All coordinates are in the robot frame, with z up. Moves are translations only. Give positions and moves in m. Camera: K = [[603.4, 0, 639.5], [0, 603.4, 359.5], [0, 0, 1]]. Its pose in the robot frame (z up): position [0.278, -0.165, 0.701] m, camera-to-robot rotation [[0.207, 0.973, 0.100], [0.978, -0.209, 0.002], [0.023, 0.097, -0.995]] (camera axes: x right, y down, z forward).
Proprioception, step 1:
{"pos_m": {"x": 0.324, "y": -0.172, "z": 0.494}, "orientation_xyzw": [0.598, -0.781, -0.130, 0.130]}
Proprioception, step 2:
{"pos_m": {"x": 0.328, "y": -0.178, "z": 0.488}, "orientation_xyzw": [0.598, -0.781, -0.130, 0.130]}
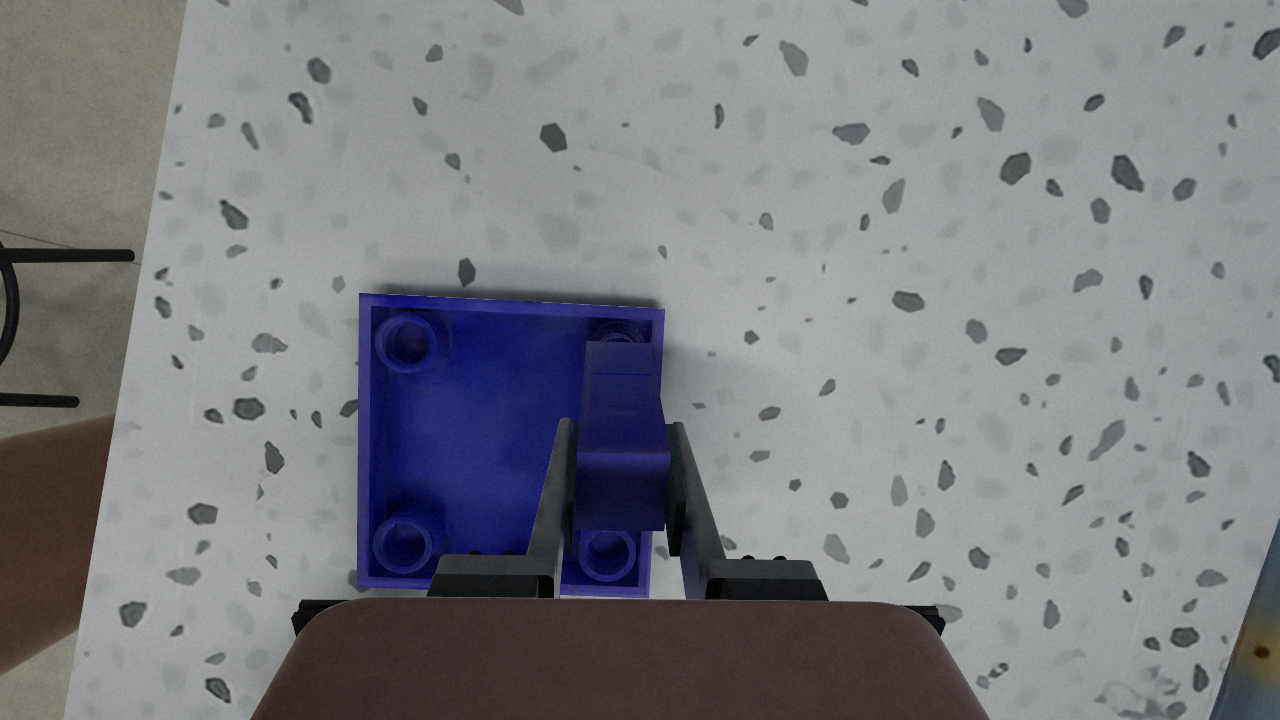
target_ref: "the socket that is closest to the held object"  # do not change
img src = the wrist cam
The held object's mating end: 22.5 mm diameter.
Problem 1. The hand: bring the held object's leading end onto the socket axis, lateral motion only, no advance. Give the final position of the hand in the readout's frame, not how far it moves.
{"x": 0.330, "y": -0.178, "z": 0.488}
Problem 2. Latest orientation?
[0.598, -0.781, -0.130, 0.130]
